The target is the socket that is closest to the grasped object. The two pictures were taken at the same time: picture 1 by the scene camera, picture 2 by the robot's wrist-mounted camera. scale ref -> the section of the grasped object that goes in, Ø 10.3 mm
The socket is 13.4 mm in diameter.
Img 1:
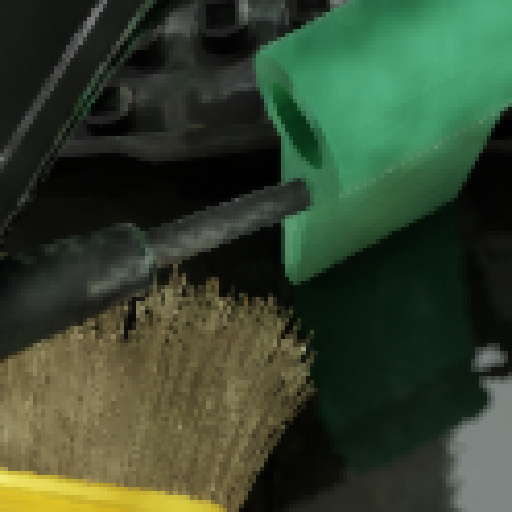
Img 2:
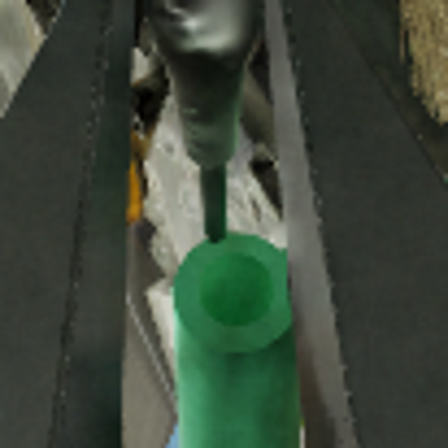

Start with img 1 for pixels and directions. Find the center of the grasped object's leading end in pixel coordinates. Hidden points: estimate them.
(304, 192)

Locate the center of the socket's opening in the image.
(295, 126)

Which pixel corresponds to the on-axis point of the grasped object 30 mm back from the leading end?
(88, 274)

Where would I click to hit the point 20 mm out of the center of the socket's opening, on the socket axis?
(163, 198)

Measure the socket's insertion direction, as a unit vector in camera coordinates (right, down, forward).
[0.88, -0.48, 0.00]

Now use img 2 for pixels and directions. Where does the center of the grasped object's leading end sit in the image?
(215, 231)

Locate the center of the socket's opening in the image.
(235, 288)

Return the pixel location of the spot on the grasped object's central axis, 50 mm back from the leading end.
(203, 24)

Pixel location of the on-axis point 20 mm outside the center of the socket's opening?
(233, 197)

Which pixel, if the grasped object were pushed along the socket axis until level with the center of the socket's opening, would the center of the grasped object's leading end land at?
(216, 247)

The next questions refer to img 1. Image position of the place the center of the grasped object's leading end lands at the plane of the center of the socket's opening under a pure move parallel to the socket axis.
(330, 178)

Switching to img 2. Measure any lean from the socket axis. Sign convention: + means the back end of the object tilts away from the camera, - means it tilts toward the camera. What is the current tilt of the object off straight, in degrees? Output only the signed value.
-8

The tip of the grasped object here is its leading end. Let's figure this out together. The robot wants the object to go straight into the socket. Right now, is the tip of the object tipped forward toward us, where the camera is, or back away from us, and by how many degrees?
Back away from us, 8 degrees.

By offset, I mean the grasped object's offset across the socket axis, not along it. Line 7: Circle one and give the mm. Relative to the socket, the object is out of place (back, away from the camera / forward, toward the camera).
Back, away from the camera, 8 mm

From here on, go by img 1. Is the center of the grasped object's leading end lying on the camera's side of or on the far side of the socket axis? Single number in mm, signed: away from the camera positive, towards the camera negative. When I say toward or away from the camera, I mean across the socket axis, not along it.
-3

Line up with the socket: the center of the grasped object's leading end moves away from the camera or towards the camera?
away
